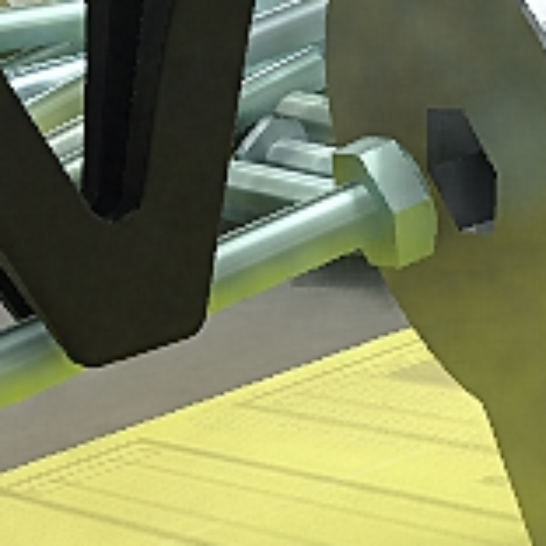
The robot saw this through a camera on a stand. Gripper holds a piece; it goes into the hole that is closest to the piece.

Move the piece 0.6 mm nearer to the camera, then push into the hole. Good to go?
No. Swing the piece's rear end 4° toward the top of the picture and 4° nearer to the camera, pivoting on its leading end. Then make that move, and slide it straight in.
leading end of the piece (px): (406, 191)
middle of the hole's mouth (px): (460, 171)
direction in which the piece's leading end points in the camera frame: [0.88, -0.37, 0.30]
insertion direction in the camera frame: [0.89, -0.29, 0.37]
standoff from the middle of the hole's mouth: 6.6 mm
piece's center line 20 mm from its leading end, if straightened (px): (245, 247)
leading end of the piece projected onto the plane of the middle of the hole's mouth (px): (458, 173)
